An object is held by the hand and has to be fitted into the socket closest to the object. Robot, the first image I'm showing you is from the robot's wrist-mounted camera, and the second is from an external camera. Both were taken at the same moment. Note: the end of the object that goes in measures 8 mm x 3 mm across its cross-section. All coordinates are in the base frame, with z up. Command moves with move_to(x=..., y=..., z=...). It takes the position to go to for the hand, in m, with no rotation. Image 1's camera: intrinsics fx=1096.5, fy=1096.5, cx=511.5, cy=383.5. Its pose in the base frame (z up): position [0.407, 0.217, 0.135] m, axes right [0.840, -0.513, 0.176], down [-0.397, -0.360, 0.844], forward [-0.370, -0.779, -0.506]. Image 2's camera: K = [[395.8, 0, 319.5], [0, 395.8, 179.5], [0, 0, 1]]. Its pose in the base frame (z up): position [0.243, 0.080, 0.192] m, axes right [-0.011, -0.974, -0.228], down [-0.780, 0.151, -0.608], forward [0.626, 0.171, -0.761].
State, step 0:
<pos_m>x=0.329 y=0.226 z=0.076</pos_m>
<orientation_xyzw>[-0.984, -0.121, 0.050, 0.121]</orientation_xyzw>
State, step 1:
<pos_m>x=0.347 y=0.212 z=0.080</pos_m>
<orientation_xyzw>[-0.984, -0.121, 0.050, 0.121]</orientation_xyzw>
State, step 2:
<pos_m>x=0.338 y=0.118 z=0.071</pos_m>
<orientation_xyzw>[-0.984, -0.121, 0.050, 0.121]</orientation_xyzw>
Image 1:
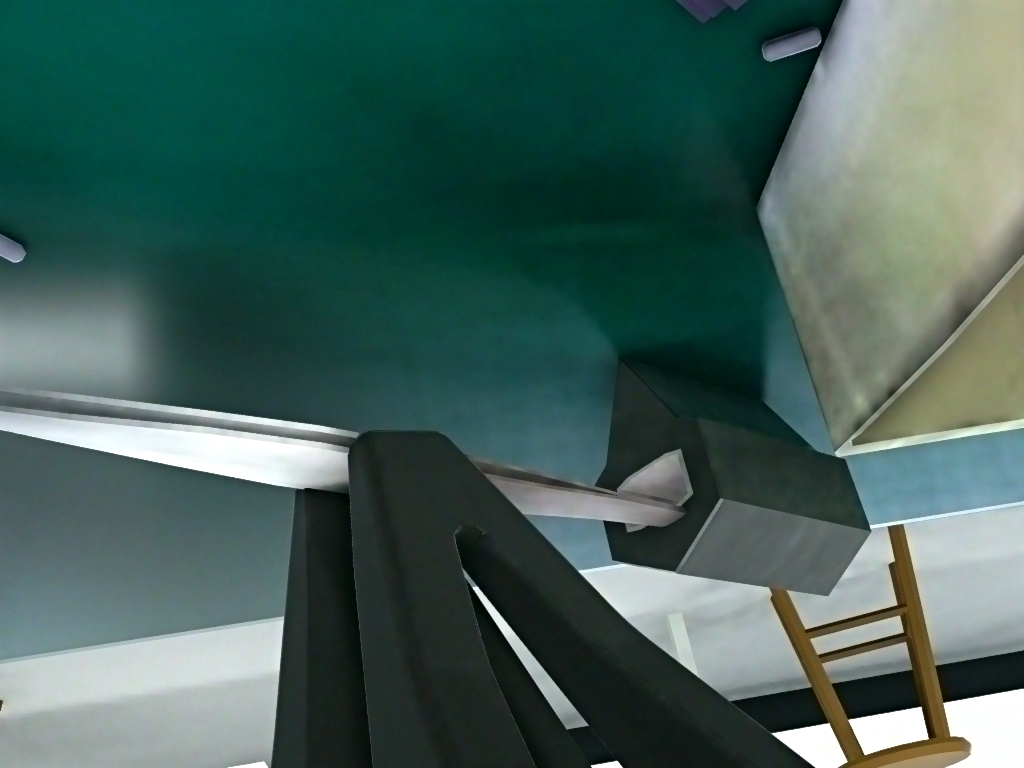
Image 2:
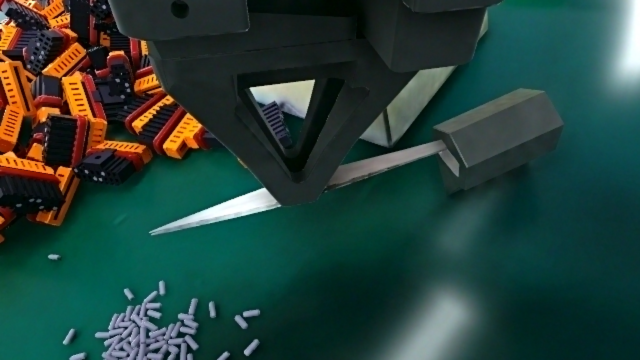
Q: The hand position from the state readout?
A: x=0.338 y=0.118 z=0.071

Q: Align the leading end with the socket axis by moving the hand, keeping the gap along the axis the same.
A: move_to(x=0.335, y=0.117, z=0.065)

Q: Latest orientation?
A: [-0.984, -0.121, 0.050, 0.121]
